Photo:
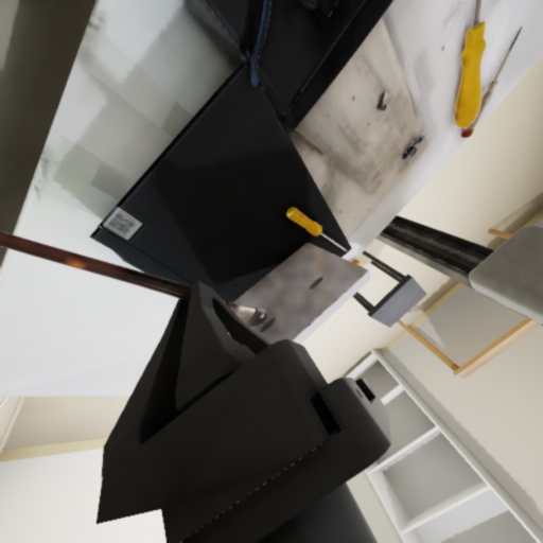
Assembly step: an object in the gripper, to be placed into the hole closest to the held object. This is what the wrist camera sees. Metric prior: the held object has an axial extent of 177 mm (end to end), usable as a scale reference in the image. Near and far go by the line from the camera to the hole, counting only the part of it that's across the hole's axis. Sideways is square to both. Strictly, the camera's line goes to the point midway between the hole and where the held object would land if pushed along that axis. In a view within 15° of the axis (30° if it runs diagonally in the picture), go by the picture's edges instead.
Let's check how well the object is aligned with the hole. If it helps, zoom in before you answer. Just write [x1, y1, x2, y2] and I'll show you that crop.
[220, 240, 330, 350]
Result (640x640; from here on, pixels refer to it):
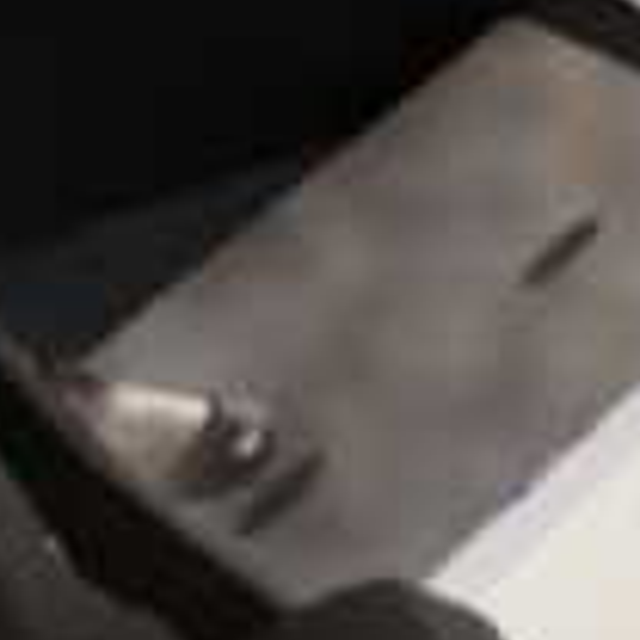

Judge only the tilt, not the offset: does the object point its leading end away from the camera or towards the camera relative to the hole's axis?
Away

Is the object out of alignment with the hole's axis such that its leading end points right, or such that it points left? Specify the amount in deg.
15° right
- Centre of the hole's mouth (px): x=281, y=495
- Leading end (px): x=264, y=470
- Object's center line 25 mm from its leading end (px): x=193, y=446
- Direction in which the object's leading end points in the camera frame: [0.43, 0.37, 0.82]
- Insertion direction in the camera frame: [0.39, 0.67, 0.63]
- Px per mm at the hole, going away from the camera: 4.3
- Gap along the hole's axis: 10.8 mm
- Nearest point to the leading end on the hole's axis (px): x=257, y=466
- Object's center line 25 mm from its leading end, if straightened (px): x=202, y=394
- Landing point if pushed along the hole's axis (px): x=288, y=499
